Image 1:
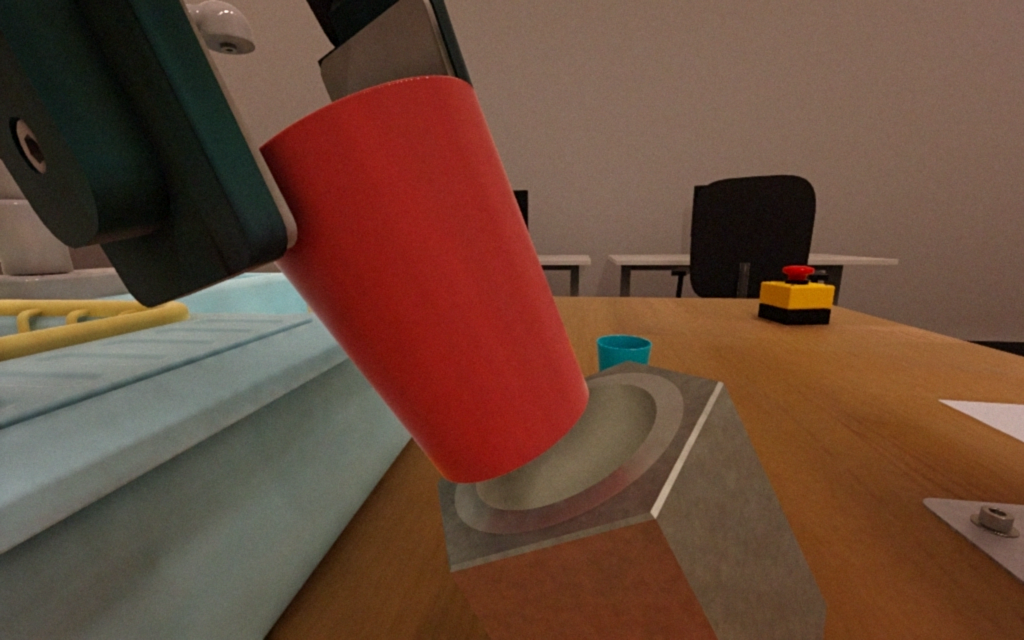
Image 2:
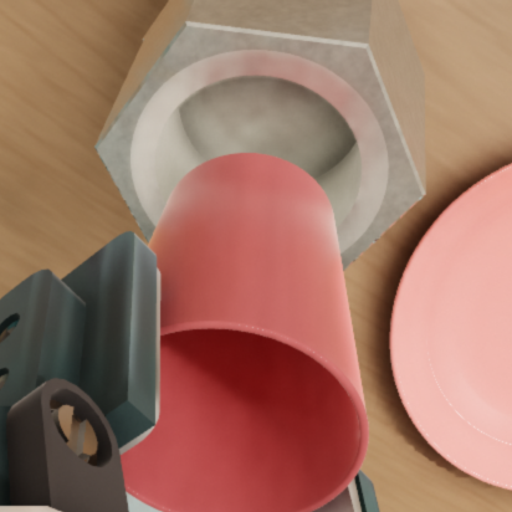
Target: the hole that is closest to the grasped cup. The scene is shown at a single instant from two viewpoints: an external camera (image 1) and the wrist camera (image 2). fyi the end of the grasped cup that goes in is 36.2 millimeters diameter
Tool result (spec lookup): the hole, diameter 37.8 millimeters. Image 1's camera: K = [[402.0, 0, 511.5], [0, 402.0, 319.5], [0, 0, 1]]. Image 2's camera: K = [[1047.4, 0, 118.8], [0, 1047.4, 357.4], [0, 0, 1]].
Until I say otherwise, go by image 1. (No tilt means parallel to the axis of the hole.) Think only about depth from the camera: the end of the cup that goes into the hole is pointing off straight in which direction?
Away from the camera
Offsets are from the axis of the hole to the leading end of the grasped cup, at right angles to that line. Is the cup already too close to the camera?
Yes
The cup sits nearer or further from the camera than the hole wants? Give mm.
Nearer, 1.2 mm.
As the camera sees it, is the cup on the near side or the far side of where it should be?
the near side
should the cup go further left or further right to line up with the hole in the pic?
further right
